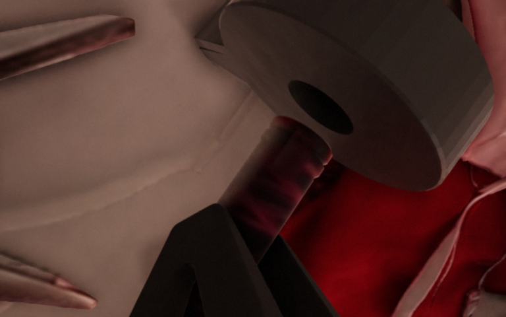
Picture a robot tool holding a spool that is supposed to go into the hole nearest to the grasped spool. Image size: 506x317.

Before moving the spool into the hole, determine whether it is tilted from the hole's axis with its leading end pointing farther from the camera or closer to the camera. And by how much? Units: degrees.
closer, 1°
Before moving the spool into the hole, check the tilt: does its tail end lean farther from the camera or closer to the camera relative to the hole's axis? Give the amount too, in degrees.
farther, 1°
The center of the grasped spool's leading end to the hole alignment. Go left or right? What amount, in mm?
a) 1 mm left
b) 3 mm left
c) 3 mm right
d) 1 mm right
a
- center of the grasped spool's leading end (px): (304, 134)
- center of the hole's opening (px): (319, 108)
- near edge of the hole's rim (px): (329, 96)
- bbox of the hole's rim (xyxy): [288, 80, 353, 134]
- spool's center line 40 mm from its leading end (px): (212, 269)
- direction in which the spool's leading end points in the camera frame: [0.57, -0.81, 0.14]
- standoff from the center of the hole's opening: 8 mm
